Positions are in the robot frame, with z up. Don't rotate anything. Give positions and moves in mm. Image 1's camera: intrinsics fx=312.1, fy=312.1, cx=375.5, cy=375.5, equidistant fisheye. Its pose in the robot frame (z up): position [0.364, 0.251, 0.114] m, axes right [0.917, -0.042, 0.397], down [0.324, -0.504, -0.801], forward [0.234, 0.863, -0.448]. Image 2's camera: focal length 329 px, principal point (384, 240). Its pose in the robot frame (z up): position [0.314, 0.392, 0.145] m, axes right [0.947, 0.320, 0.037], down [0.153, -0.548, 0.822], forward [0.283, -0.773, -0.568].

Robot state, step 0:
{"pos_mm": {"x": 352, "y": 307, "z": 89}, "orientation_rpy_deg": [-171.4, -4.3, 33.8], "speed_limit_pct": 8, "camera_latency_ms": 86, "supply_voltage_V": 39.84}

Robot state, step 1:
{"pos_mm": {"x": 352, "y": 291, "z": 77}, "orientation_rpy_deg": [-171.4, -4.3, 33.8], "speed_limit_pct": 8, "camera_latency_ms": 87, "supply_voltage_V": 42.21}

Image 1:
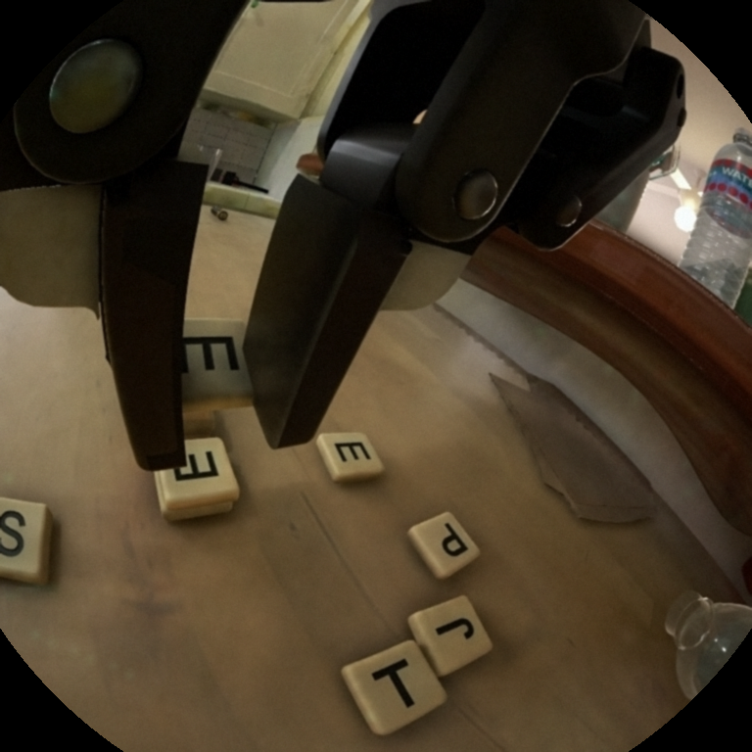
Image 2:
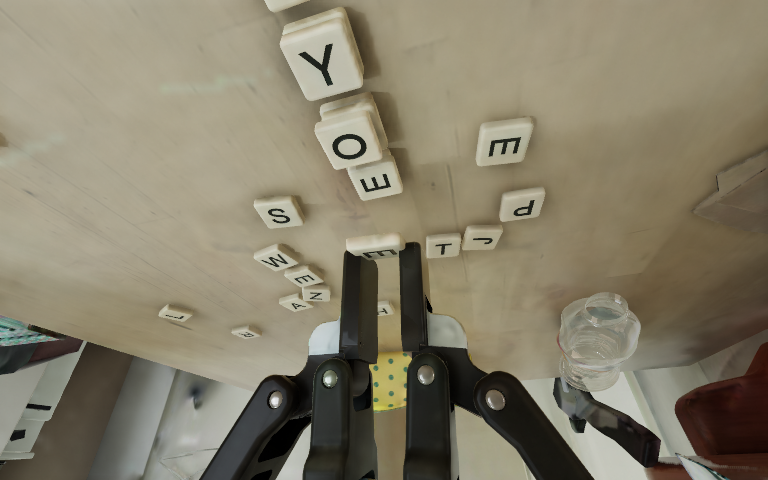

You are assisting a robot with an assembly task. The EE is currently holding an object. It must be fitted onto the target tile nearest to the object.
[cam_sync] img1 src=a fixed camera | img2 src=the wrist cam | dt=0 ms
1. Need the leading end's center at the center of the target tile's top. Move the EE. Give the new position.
{"x": 352, "y": 291, "z": 48}
